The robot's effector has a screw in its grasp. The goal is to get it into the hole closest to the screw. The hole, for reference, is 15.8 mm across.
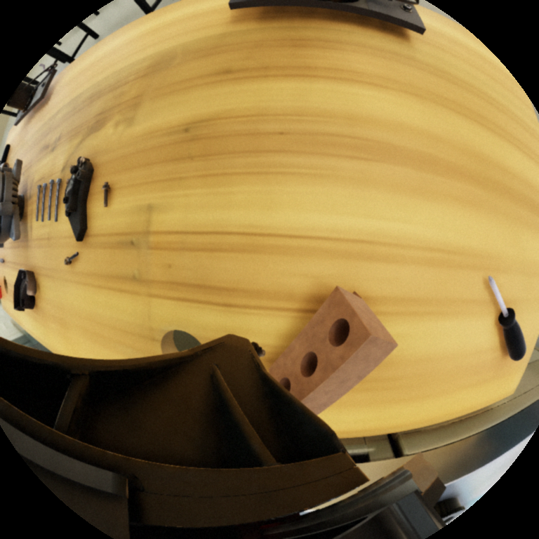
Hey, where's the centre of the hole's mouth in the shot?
(308, 364)
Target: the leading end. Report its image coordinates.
(263, 353)
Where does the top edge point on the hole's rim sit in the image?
(312, 351)
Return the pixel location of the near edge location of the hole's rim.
(316, 366)
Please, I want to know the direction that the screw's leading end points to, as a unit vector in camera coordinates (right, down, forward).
[0.81, 0.36, 0.46]
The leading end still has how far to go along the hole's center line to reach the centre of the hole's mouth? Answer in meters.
0.0273 m
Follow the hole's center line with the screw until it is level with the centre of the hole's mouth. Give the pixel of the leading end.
(303, 363)
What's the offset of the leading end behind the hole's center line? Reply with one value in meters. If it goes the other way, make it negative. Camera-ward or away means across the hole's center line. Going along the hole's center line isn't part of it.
0.0054
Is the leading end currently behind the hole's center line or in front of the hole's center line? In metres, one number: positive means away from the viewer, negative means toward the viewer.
0.0054
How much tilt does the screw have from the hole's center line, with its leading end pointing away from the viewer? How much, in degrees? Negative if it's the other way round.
8
